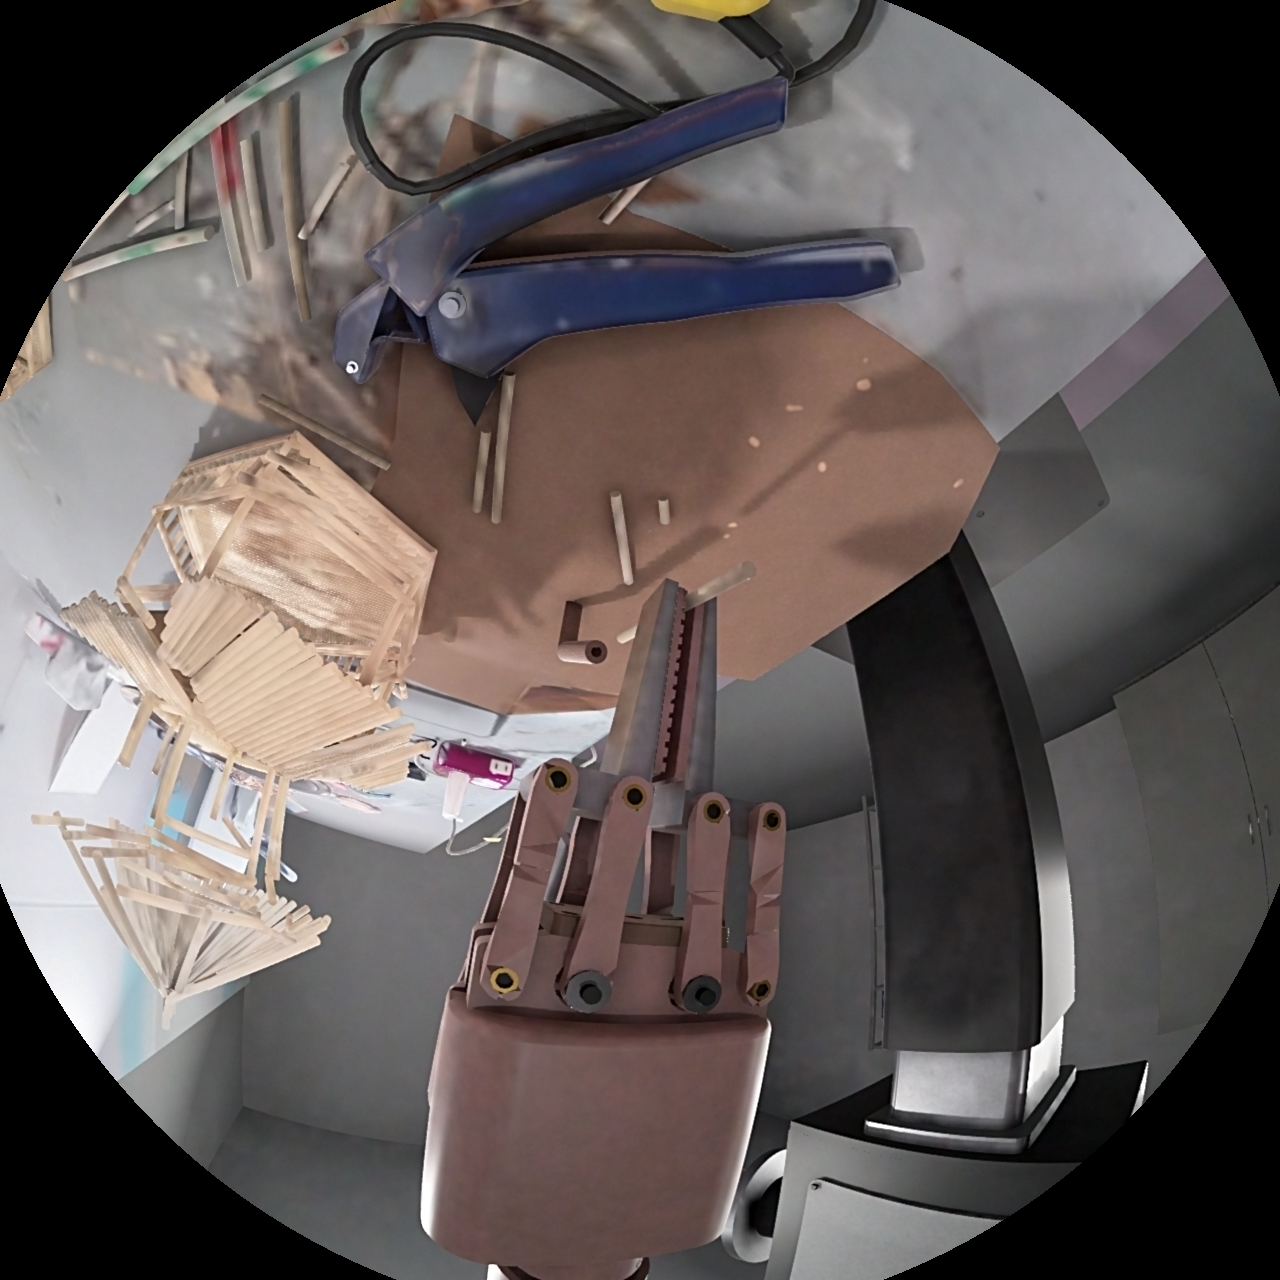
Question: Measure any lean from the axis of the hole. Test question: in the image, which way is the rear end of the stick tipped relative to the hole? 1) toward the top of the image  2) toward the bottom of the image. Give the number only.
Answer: 1
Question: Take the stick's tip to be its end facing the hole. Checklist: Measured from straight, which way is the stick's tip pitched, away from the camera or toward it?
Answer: The tip is pitched 4° away from the camera.
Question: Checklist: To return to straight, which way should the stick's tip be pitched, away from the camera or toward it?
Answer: The tip should be pitched 4° toward the camera.
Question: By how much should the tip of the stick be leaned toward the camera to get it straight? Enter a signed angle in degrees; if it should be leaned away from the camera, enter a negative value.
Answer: 4°
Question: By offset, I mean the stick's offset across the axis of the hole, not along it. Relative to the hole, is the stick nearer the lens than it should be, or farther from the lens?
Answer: Farther
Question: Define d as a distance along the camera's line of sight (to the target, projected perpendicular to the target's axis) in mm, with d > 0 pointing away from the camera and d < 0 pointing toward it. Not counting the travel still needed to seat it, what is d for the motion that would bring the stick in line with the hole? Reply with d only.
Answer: -7.6
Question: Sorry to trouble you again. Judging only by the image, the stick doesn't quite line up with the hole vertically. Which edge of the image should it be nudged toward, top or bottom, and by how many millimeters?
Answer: Bottom, 5.9 mm
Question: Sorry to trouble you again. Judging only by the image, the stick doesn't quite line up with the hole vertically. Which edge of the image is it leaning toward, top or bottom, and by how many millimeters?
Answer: Top, 5.9 mm
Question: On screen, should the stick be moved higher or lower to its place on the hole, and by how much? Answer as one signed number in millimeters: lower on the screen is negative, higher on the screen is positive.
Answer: -5.9 mm
